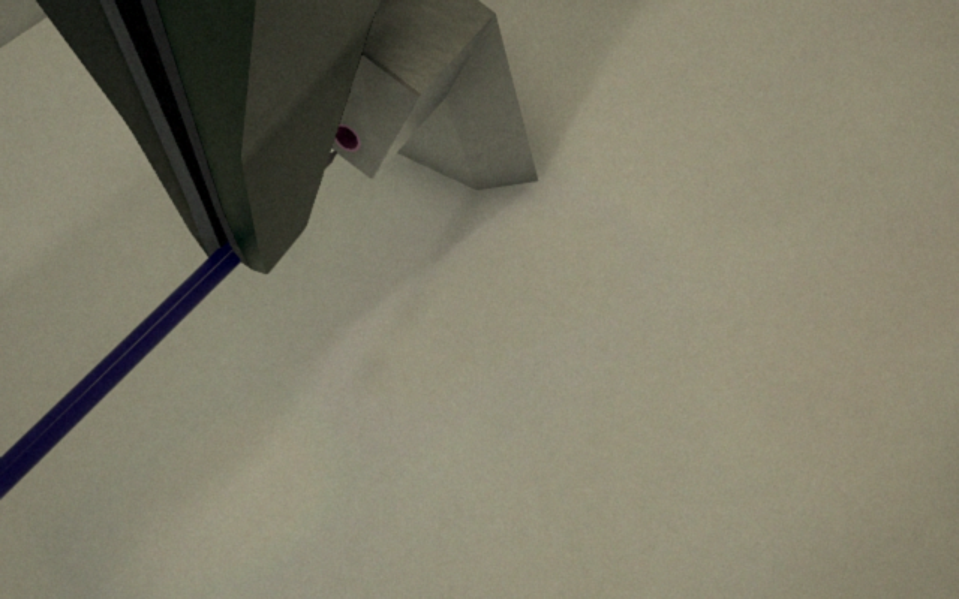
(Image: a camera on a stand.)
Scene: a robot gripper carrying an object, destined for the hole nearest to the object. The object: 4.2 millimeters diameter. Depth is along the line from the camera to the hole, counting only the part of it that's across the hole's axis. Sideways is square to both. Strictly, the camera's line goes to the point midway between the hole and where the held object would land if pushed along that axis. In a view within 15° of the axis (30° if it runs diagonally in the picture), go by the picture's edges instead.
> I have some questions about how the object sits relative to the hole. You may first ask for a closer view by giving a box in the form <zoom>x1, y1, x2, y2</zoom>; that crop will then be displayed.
<zoom>280, 80, 430, 230</zoom>
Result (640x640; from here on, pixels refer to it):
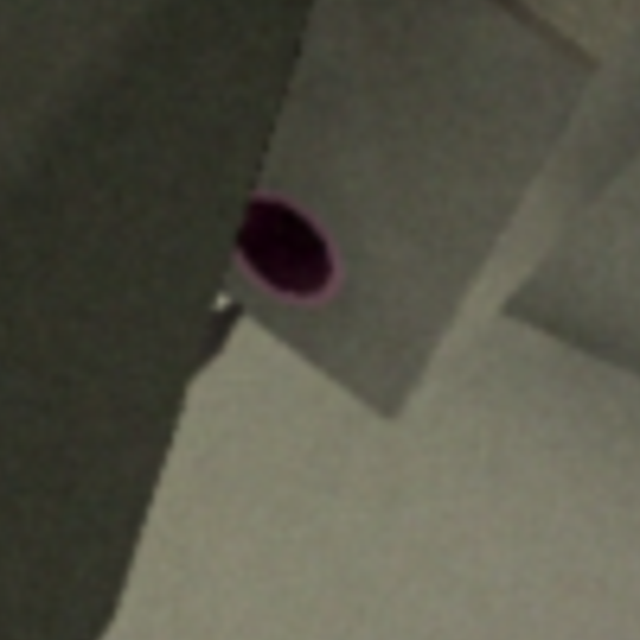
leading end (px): (237, 307)
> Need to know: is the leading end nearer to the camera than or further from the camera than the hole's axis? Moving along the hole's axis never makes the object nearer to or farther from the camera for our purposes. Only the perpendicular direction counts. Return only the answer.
nearer
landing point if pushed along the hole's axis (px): (357, 182)
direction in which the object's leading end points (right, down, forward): [0.49, -0.63, 0.60]
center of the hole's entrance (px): (282, 247)
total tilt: 2.1°
